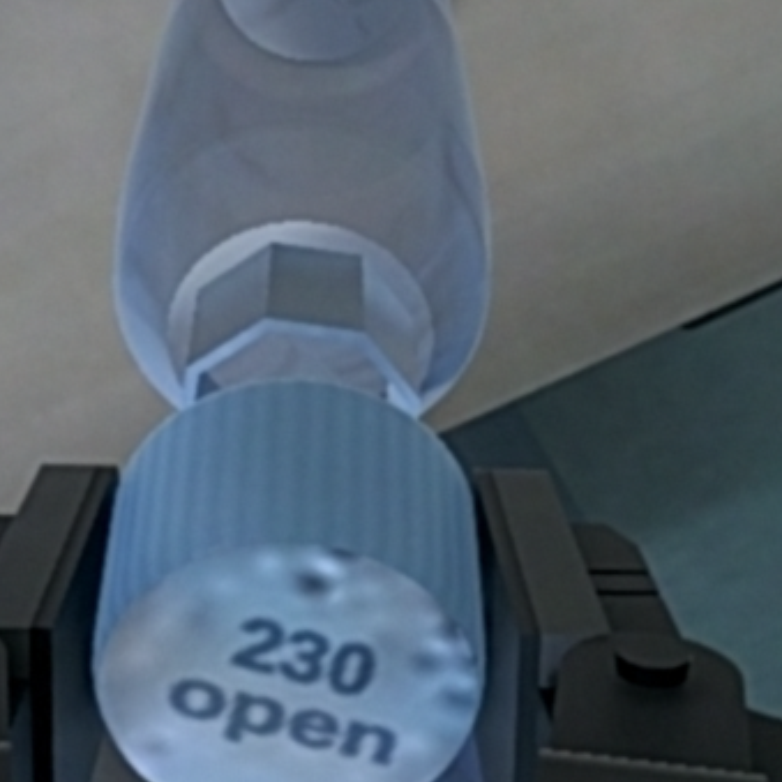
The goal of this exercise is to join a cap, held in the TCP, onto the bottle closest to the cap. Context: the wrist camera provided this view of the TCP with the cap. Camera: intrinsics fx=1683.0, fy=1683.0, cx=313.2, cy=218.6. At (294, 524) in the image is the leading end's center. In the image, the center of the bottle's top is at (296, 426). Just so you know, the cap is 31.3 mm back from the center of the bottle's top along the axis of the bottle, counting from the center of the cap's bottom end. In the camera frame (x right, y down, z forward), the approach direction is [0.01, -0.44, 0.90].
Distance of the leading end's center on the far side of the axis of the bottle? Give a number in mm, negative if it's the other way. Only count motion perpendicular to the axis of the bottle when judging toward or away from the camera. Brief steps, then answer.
Leading end at (294, 524), bottle at (296, 426)
Gap along the axis ≈ 31.3 mm
Pushed straight on, it lands at (300, 353)
Its miss has a component of 73.0 px nearer to the camera
Scale that way ≈ 7.61 px/mm
Offset = 73.0 / 7.61 = 9.6 mm
=> -9.6
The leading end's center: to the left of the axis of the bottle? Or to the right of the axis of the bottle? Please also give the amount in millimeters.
0.1 mm right
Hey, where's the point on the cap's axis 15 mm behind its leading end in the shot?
(290, 633)
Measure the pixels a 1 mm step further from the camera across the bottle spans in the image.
7.4
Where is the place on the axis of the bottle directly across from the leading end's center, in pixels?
(290, 605)
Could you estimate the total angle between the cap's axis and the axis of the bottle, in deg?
1
